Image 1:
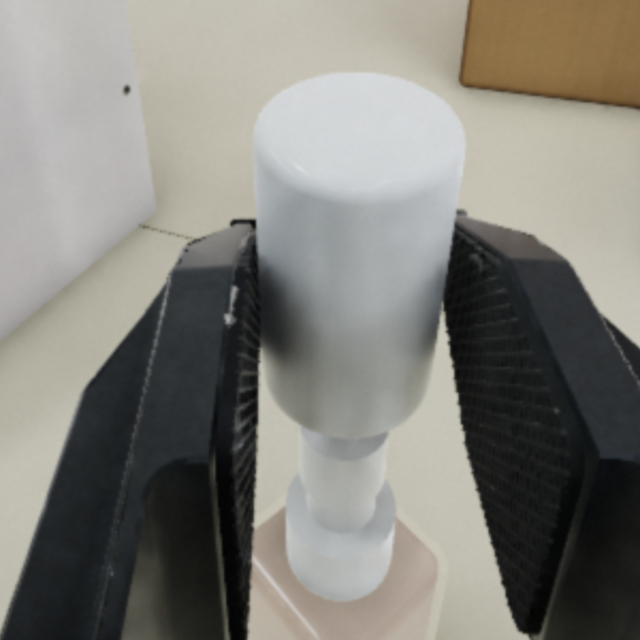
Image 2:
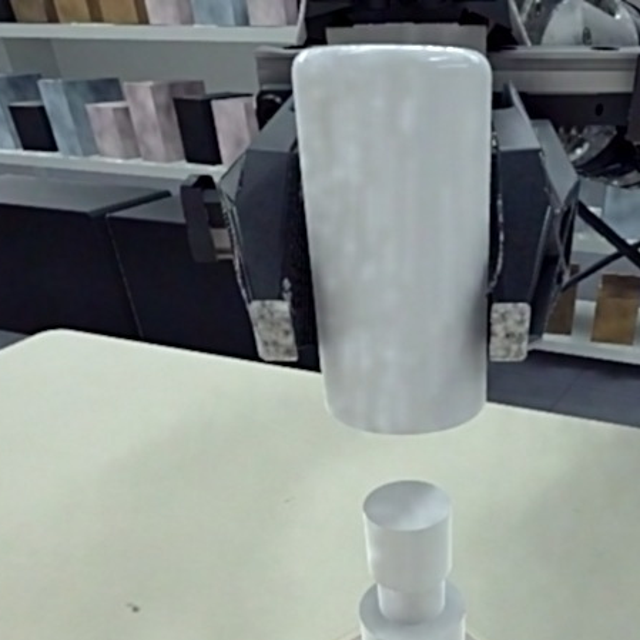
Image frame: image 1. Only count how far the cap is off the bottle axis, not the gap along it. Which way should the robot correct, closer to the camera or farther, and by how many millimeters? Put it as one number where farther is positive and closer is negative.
+3 mm
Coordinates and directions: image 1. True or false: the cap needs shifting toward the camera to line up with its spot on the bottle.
False
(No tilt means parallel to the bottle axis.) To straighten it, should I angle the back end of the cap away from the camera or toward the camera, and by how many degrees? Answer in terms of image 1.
Away from the camera, 4 degrees
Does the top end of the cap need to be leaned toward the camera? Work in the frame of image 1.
No
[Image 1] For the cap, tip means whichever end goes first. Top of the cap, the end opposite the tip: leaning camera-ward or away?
Camera-ward
